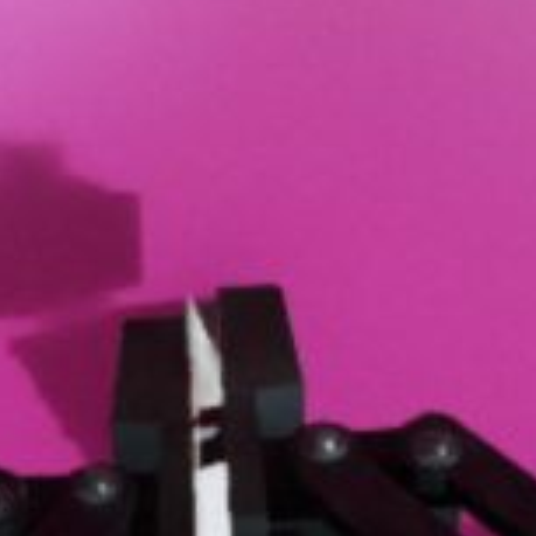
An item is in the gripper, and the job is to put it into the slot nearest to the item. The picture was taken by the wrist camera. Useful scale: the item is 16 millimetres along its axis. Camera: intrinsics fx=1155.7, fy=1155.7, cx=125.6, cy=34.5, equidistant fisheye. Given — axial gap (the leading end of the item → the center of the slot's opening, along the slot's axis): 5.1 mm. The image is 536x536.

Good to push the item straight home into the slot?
No. Tilt the item's rear end 15.1° left, pivoting on its leading end. Move the item 2.6 mm left and 2.2 mm farther from the camera. Then guide it straight in.
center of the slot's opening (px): (199, 435)
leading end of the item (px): (209, 407)
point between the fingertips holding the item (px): (204, 335)
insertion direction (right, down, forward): [0.40, 0.83, 0.38]
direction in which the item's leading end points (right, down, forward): [0.17, 0.93, 0.32]
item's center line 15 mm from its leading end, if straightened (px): (158, 316)
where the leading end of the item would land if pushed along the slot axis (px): (224, 435)
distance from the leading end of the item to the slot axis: 3.5 mm
